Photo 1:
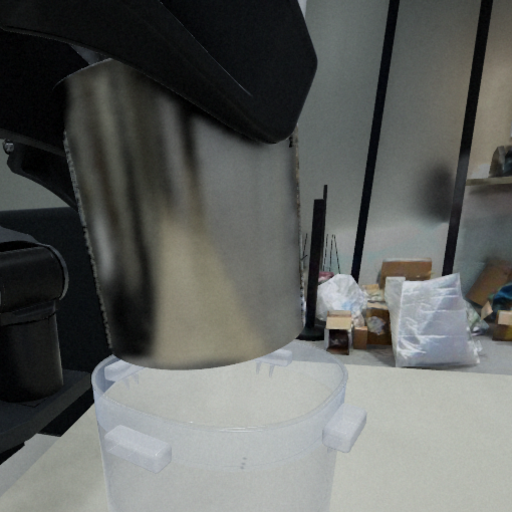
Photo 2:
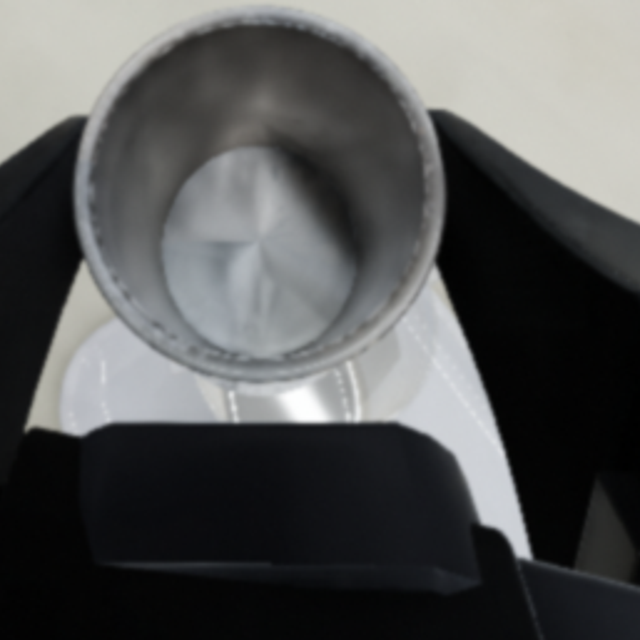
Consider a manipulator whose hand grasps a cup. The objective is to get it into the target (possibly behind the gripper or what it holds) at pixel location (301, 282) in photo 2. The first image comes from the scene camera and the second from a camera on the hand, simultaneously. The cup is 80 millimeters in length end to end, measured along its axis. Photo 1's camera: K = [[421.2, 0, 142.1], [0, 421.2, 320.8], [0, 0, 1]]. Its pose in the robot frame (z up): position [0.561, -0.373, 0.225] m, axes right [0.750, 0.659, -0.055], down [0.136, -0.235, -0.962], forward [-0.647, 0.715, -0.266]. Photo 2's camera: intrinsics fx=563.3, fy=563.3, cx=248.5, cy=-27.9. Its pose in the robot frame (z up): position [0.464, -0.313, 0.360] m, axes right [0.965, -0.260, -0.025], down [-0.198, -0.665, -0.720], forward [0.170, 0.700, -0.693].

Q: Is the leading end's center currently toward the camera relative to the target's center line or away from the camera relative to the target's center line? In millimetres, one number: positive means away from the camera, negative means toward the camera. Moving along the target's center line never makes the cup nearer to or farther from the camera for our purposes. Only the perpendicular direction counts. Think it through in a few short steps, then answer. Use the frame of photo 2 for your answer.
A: Photo 2: leading end at (259, 251), target at (301, 282)
Photo 1: leading end at (201, 323), target at (215, 365)
Let g be the gap along the axis, d the offset away from photo 2's camera, and s the offset to the right in photo 2
s ≈ -12.9 mm
In photo 2 it looks 6.0 mm out along the axis: 0.3 g + 0.95 d + 0.1 s = 6.0
In photo 1 it looks 14.9 mm out along the axis: 0.93 g + 0.23 d - 0.29 s = 14.9
Solving: g = 11.0 mm, d = 4.2 mm
=> 4.2
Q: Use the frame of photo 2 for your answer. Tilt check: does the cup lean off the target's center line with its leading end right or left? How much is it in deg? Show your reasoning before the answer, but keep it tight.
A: Leading end at (259, 251)
50 mm back along its center line: (259, 202)
If it were straight, that would be at (257, 172)
The difference has a component of 3.9 px right
At about 4.26 px/mm, that's 3.9 / 4.26 = 0.9 mm
Its top leans asin(0.9 / 50) = 1° that way, so its leading end points left
=> 1 degree left
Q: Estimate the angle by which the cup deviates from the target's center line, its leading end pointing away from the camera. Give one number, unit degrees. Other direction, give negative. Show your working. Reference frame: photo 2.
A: Leading end at (259, 251)
50 mm back along its center line: (259, 202)
If it were straight, that would be at (257, 172)
The difference has a component of 28.3 px toward the camera
At about 4.12 px/mm, that's 28.3 / 4.12 = 6.9 mm
Its top leans asin(6.9 / 50) = 8° that way, so its leading end points away from the camera
=> 8
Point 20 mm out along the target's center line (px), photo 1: (214, 307)
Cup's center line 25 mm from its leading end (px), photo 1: (192, 255)
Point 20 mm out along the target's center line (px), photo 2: (304, 258)
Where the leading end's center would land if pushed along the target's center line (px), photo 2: (260, 264)
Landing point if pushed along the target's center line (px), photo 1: (202, 352)
